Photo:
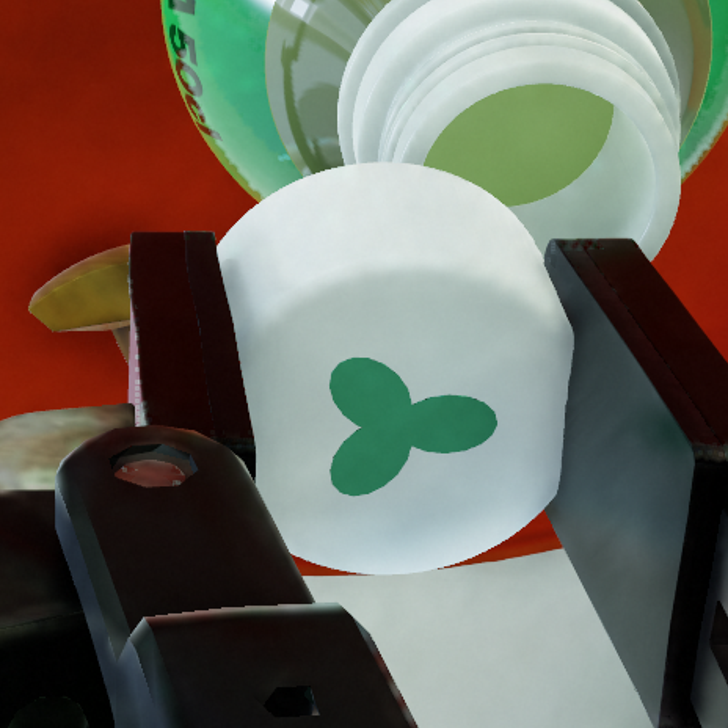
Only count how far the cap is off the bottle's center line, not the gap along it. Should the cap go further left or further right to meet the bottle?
right

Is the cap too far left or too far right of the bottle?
left

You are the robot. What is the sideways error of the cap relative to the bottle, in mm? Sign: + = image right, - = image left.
-16.6 mm

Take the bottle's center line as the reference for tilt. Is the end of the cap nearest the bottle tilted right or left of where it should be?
left

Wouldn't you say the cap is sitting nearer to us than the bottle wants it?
No

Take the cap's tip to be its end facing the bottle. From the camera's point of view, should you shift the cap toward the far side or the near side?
The near side

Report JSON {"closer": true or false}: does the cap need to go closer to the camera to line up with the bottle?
{"closer": true}

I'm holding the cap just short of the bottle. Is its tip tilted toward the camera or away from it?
Toward the camera.

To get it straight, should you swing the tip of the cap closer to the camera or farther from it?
farther
